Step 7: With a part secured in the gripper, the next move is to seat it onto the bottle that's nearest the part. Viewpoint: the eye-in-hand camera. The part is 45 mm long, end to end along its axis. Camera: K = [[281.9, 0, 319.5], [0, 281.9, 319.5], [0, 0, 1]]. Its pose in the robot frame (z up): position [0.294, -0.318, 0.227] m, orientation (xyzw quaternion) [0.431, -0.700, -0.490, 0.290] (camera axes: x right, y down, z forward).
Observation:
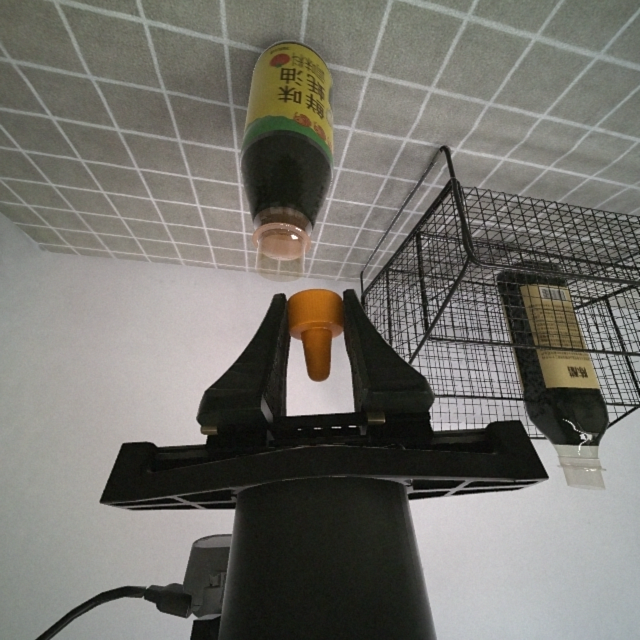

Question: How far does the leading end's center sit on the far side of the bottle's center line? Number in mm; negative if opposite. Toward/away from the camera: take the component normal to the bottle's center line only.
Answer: 15
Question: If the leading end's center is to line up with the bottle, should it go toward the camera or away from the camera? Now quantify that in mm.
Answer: toward, 15 mm
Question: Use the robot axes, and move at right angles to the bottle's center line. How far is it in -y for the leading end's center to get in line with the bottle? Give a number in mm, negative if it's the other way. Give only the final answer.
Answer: -8
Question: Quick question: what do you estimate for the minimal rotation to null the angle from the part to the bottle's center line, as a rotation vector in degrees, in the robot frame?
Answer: [-6, -1, 0]
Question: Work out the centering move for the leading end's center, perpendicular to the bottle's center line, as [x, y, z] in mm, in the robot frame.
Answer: [23.0, 8.4, 0.0]
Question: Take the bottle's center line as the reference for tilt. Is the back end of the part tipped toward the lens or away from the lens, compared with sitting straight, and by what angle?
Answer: Toward the lens, 4°
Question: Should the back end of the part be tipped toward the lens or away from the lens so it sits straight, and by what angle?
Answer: Away from the lens, 4°
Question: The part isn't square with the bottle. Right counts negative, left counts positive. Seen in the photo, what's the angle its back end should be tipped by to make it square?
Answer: 4°
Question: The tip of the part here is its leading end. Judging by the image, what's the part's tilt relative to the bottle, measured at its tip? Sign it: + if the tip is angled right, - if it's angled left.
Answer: -4°
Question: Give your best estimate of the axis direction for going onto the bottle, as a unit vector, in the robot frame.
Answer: [0.00, 0.00, -1.00]
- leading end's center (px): (314, 302)
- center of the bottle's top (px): (281, 247)
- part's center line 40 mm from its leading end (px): (318, 372)
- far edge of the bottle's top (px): (282, 260)
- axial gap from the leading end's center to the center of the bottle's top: 25 mm
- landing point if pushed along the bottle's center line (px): (315, 264)
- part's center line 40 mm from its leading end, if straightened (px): (312, 373)
